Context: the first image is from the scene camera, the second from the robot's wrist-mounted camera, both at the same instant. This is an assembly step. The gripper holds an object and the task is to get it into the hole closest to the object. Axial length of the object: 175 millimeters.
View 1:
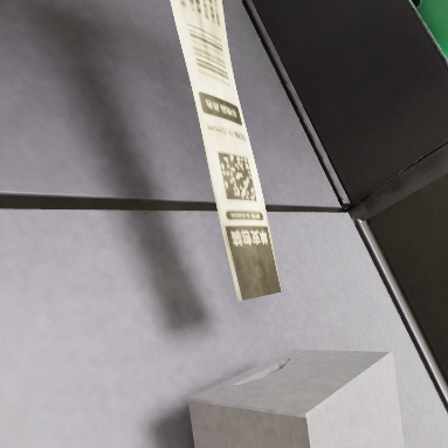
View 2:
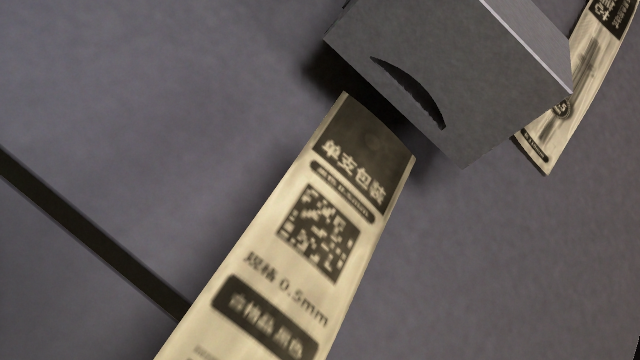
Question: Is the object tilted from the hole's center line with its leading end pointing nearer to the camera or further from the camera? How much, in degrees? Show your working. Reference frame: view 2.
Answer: If it were straight, the object would be seen about 32° from end-on
It's seen about 37° from end-on
Its back end leans 37 - 32 = 5° further from the camera, so its leading end points nearer to the camera
Answer: 5° nearer
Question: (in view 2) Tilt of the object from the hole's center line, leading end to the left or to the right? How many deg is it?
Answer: 3° right
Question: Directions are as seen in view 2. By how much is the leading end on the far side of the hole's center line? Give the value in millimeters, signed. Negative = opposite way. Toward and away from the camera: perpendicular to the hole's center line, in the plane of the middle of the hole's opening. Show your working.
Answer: View 2: leading end at (381, 124), hole at (412, 89)
View 1: leading end at (263, 296), hole at (269, 370)
Let g be the gap along the axis, d the offset away from view 2's camera, and s the offset to the right in view 2
s ≈ -4.2 mm
In view 2 it looks 11.1 mm out along the axis: 0.46 g + 0.89 d + 0.02 s = 11.1
In view 1 it looks 25.1 mm out along the axis: 0.97 g + 0.06 d - 0.25 s = 25.1
Solving: g = 24.8 mm, d = -0.3 mm
Answer: -0.3
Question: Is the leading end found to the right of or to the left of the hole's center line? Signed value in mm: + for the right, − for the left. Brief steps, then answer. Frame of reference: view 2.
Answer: Leading end at (381, 124), hole at (412, 89)
Gap along the axis ≈ 24.9 mm
Pushed straight in, it lands at (399, 82)
Its miss has a component of 14.2 px to the left
Scale that way ≈ 3.43 px/mm
Offset = 14.2 / 3.43 = 4.1 mm
Answer: -4.1
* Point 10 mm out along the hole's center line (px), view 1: (265, 341)
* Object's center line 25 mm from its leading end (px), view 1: (248, 225)
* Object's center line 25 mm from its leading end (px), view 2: (349, 182)
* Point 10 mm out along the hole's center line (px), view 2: (406, 104)
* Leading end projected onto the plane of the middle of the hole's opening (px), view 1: (273, 367)
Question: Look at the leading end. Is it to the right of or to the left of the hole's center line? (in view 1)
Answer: Right
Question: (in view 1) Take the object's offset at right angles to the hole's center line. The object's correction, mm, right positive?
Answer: -1.3 mm
